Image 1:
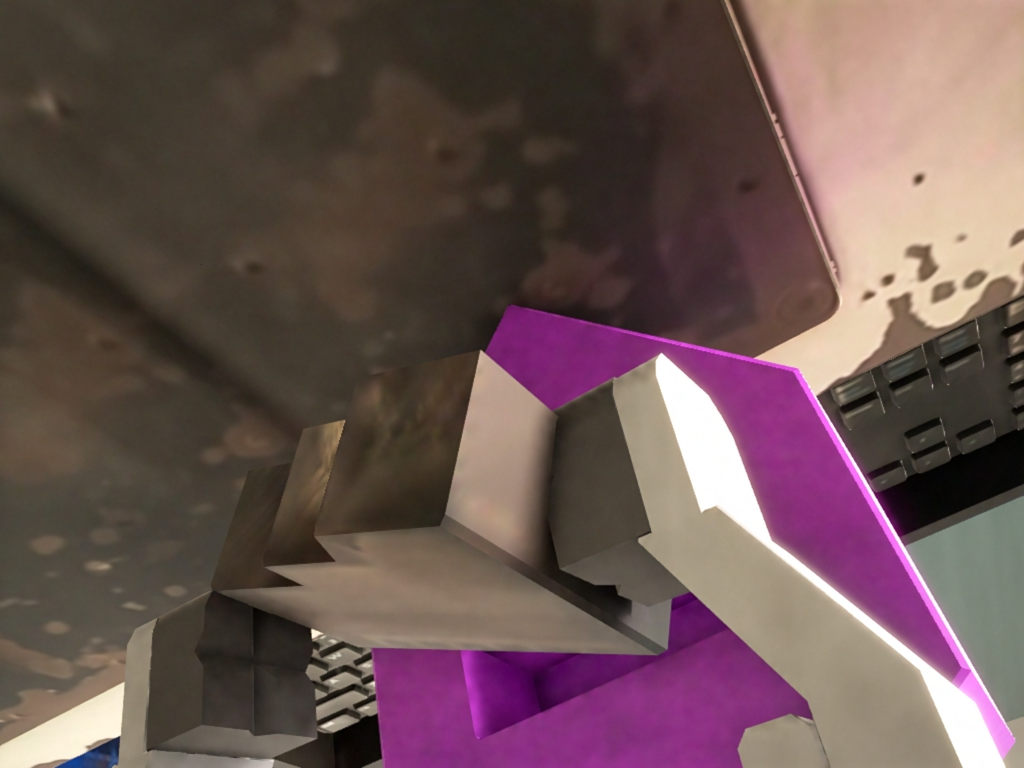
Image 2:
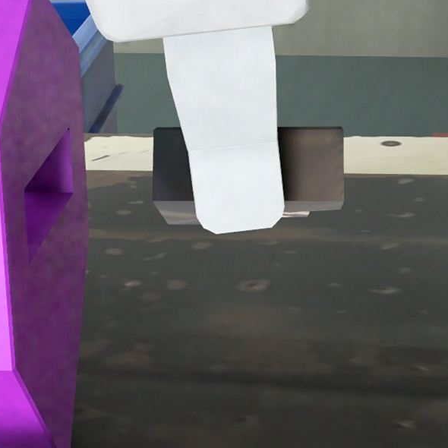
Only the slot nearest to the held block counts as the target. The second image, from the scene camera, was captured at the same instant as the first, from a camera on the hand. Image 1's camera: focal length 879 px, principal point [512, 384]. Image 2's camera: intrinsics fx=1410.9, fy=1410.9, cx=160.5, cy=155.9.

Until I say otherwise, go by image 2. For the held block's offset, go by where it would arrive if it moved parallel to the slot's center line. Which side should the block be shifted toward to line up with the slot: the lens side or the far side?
the lens side
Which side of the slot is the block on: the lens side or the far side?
the far side
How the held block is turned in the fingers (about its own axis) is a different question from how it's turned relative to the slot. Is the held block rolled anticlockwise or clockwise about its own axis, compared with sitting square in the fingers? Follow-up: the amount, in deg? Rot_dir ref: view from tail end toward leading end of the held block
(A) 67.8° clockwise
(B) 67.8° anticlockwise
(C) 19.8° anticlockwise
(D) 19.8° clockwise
D
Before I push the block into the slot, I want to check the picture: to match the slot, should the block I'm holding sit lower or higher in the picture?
lower
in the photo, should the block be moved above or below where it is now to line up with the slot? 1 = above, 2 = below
2
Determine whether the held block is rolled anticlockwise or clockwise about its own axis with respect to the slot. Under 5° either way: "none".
clockwise
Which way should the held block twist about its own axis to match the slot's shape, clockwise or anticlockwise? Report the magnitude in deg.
25.2° anticlockwise
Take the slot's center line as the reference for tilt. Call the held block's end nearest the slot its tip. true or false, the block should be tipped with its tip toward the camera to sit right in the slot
false
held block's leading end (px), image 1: [503, 590]
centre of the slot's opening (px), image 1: [601, 624]
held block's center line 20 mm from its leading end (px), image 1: [402, 535]
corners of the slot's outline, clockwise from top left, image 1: [458, 639], [730, 505], [775, 607], [476, 741]
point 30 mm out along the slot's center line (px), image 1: [495, 556]
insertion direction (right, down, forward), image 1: [0.52, 0.48, 0.70]
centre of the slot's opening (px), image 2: [50, 191]
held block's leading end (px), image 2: [161, 178]
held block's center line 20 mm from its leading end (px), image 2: [248, 179]
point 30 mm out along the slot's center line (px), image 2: [179, 191]
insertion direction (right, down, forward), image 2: [-0.99, 0.00, 0.14]
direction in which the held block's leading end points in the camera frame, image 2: [-1.00, 0.00, 0.08]
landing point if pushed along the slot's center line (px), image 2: [51, 178]
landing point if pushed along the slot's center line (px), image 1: [594, 644]
